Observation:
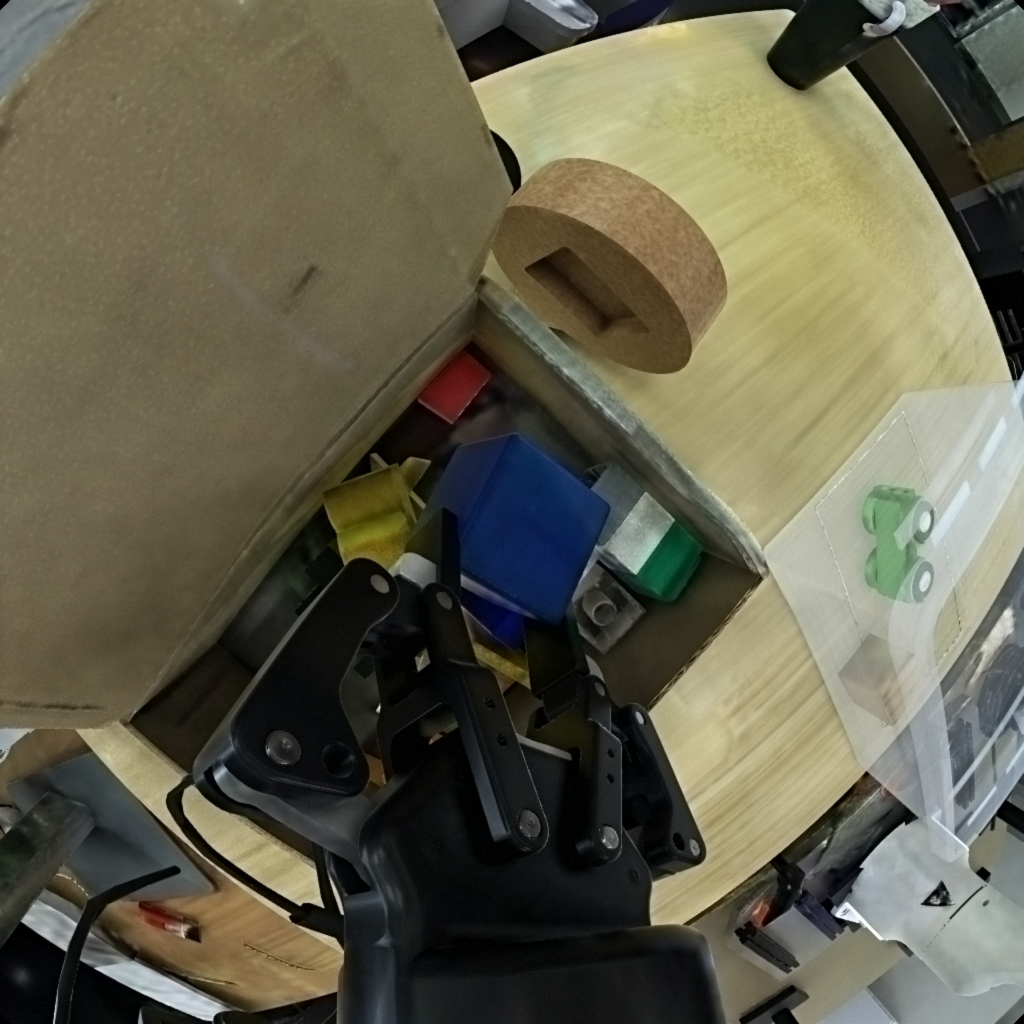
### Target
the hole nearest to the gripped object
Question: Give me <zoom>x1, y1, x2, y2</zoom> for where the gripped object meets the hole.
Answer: <zoom>390, 200, 860, 670</zoom>
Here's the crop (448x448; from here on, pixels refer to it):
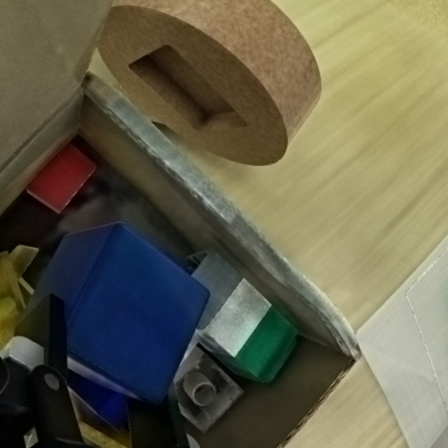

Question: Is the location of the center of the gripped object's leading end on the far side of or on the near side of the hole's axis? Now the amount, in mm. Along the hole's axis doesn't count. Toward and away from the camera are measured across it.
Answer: near side, 13.2 mm

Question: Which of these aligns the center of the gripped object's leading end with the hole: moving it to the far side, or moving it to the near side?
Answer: far side

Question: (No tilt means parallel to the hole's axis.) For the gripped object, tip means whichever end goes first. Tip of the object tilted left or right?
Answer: Left

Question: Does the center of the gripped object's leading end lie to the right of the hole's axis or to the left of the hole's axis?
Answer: right

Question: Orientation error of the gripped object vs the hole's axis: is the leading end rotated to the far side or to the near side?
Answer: far side

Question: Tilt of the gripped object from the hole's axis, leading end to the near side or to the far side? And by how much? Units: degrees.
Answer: far side, 15°

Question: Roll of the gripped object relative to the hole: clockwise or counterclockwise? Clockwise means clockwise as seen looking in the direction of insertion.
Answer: clockwise

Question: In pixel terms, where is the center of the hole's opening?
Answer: [184, 92]

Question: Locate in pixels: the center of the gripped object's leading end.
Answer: [136, 259]

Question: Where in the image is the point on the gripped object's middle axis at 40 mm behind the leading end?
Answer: [91, 349]

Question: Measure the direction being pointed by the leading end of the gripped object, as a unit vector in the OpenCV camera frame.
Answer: [0.44, -0.86, 0.24]

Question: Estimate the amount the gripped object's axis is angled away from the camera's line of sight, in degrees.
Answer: 71°

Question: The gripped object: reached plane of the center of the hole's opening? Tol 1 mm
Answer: no

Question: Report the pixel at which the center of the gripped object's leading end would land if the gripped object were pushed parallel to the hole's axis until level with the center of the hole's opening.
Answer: [240, 119]

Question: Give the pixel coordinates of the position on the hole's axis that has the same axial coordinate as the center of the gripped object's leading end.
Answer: [83, 224]
